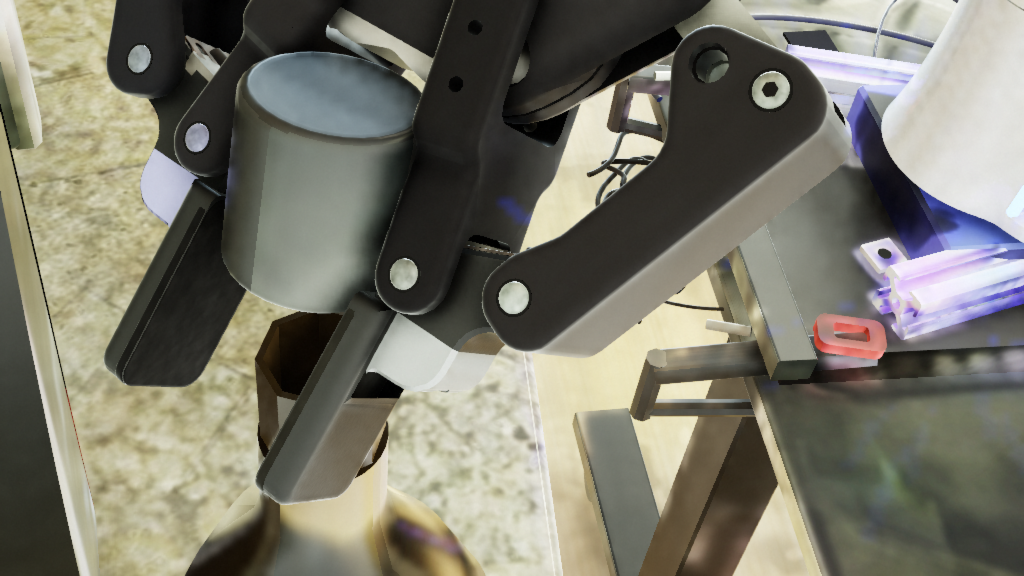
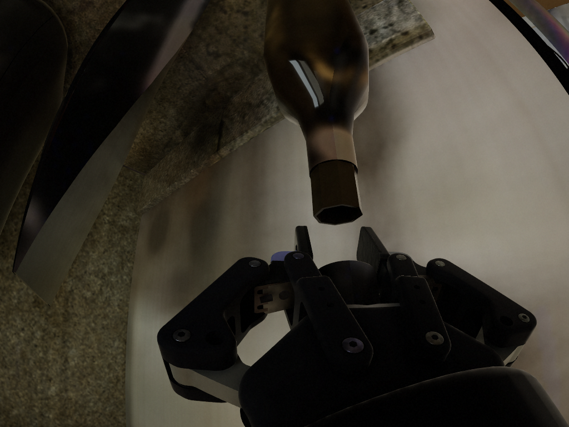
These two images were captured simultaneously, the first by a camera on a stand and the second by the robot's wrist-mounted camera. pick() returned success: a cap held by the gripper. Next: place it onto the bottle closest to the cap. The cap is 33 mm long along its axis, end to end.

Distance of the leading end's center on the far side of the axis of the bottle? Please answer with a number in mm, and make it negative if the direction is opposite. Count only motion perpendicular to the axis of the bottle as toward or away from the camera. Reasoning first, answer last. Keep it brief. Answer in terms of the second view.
The second view: leading end at (344, 274), bottle at (338, 215)
The first view: leading end at (311, 262), bottle at (322, 355)
Let g be the gap along the axis, d the offset away from the second view's camera, and s the offset to the right in the second view
s ≈ 0.1 mm
In the second view it looks 28.8 mm out along the axis: 0.91 g + 0.41 d = 28.8
In the first view it looks 16.0 mm out along the axis: 0.62 g - 0.68 d - 0.39 s = 16.0
Solving: g = 30.0 mm, d = 3.7 mm
Answer: 3.7

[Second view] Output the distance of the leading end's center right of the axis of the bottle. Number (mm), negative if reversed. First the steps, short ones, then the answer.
Leading end at (344, 274), bottle at (338, 215)
Gap along the axis ≈ 29.9 mm
Pushed straight on, it lands at (338, 218)
Its miss has a component of 0.2 px right
Scale that way ≈ 1.93 px/mm
Offset = 0.2 / 1.93 = 0.1 mm
Answer: 0.1

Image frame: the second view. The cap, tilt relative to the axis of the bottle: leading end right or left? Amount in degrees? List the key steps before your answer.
Leading end at (344, 274)
10 mm back along its center line: (345, 293)
If it were straight, that would be at (345, 294)
The difference has a component of 0.2 px right
At about 2.1 px/mm, that's 0.2 / 2.1 = 0.1 mm
Its rear end leans asin(0.1 / 10) = 1° that way, so its leading end points left
Answer: left, 1°

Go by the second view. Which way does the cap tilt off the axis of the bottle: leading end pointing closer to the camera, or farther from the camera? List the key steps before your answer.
If it were straight, the cap would be seen about 77° from end-on
It's seen about 63° from end-on
Its rear end leans 77 - 63 = 14° closer to the camera, so its leading end points farther from the camera
Answer: farther

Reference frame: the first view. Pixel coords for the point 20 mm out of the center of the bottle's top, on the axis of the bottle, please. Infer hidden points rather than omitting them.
(322, 286)

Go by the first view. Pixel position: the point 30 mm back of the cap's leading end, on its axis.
(334, 109)

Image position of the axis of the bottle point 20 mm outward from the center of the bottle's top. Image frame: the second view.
(342, 253)

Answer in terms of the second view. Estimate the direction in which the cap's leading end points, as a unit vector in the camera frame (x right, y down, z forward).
[0.02, -0.78, 0.63]

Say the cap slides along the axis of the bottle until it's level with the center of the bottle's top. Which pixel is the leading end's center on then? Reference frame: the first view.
(313, 368)

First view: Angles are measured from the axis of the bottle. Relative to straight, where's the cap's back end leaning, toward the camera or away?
It's leaning away from the camera.

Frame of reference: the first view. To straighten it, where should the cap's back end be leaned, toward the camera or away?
It should be leaned toward the camera.
